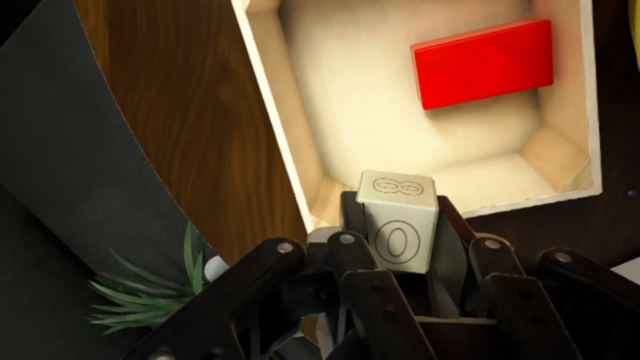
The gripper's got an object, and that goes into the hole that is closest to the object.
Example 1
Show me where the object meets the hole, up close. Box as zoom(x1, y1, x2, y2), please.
zoom(310, 160, 510, 360)
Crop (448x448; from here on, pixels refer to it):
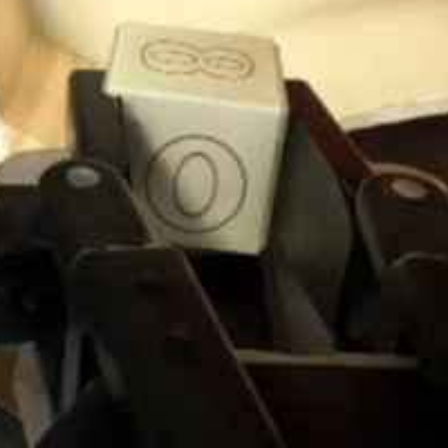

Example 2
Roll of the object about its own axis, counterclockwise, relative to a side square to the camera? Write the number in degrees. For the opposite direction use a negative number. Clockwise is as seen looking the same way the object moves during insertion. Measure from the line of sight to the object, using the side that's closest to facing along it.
4

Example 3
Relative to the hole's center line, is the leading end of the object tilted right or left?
Left

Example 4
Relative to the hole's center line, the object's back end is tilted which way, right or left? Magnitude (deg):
15° right

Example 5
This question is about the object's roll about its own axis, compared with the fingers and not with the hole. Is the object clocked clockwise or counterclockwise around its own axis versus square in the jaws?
Clockwise

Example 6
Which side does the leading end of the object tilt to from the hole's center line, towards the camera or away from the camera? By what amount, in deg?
4° away

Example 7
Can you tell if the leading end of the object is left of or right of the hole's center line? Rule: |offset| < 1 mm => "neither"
Right

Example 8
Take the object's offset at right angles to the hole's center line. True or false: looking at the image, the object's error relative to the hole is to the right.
True

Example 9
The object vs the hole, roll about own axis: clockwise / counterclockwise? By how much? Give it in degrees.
3° clockwise

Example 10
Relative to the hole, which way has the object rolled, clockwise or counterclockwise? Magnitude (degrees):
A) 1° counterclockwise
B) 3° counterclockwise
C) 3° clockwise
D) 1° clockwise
C

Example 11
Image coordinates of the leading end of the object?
(178, 200)

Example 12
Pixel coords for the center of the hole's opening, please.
(179, 304)

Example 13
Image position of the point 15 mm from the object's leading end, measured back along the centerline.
(188, 132)

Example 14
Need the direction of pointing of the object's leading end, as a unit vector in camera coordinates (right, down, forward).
[-0.05, 0.90, 0.43]

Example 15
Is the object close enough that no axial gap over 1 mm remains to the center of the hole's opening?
No

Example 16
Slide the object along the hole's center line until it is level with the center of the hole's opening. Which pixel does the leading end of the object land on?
(195, 304)

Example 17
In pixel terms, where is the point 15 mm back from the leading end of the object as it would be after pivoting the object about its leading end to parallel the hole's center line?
(166, 130)

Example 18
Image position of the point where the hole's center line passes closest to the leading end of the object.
(161, 201)
